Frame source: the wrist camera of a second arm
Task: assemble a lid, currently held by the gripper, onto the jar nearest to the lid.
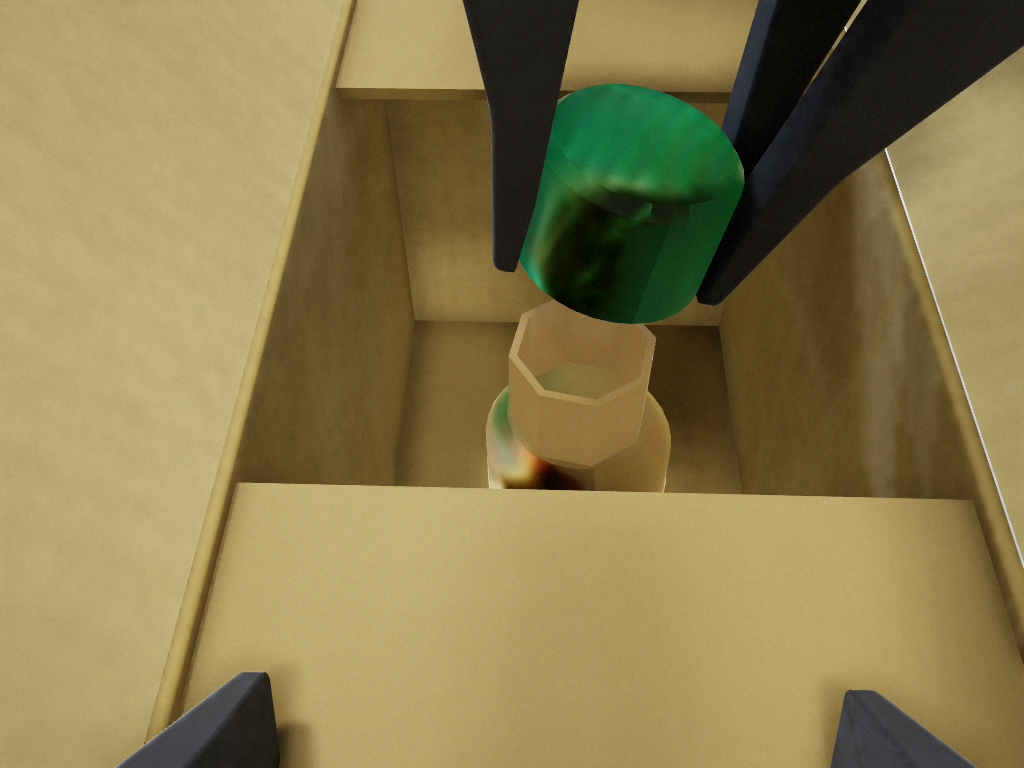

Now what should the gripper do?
Tilt the lid's rear end 11 degrees to the left, pivoting on its bottom. Move the lid 3 mm to the left and 5 mm toward the viewer. Then guide it straight on.
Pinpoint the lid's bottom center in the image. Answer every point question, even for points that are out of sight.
(608,252)
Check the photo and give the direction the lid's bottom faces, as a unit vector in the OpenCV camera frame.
[-0.18, 0.61, 0.77]
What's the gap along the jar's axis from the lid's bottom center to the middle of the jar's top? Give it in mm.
19 mm
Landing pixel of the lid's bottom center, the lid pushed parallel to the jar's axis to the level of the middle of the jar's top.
(600,328)
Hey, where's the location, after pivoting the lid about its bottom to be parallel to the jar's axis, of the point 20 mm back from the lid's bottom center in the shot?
(617,155)
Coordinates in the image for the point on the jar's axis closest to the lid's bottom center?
(588,270)
